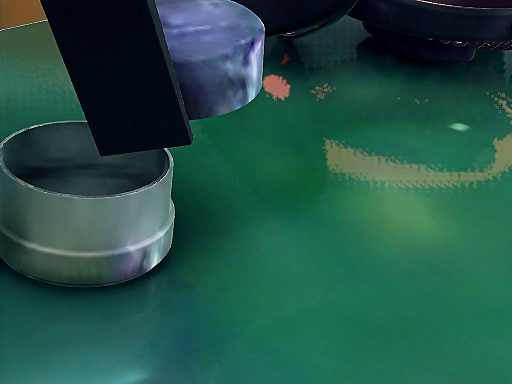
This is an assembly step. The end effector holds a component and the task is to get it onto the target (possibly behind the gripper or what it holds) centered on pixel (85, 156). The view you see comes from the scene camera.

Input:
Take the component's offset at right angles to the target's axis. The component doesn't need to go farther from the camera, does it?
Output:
No, it doesn't.

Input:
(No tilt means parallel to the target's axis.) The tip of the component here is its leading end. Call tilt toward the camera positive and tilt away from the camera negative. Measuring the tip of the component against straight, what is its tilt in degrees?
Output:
-4.4°

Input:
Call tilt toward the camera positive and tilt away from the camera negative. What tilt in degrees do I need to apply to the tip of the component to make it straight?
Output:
+4.4°

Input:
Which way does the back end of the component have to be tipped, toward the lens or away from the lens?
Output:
Away from the lens

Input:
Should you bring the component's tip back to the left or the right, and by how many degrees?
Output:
The left, 5.0°

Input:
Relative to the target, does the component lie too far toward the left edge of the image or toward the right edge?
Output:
It lies too far toward the right edge.

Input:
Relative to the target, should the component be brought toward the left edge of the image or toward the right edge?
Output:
It should be brought toward the left edge.
